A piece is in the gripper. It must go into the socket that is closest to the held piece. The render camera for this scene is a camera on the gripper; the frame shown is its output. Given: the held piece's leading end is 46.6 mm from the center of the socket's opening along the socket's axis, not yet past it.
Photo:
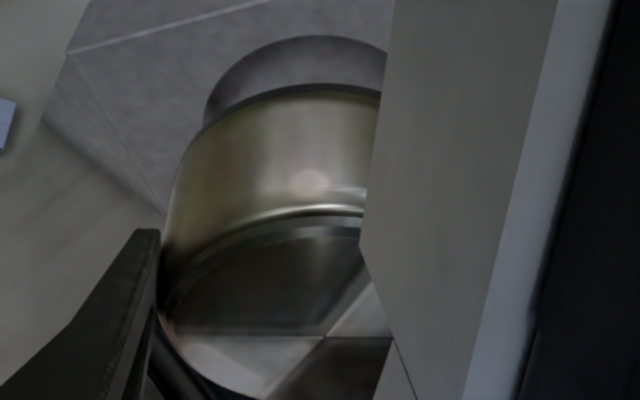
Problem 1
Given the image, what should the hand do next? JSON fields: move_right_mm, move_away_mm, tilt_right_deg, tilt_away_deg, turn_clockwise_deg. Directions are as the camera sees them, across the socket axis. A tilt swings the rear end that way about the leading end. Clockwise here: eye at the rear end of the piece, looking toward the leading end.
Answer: {"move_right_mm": -0.3, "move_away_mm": 16.5, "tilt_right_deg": 0, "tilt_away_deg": -2, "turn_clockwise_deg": 0}
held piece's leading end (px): (321, 202)
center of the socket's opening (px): (317, 137)
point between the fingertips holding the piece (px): (326, 257)
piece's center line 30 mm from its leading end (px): (323, 303)
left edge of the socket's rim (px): (203, 141)
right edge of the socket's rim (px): (432, 133)
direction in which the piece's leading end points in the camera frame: [-0.02, -0.71, 0.70]
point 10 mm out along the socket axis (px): (318, 158)
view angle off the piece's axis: 46 degrees
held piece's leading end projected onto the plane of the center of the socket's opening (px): (317, 93)
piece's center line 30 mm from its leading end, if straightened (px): (324, 300)
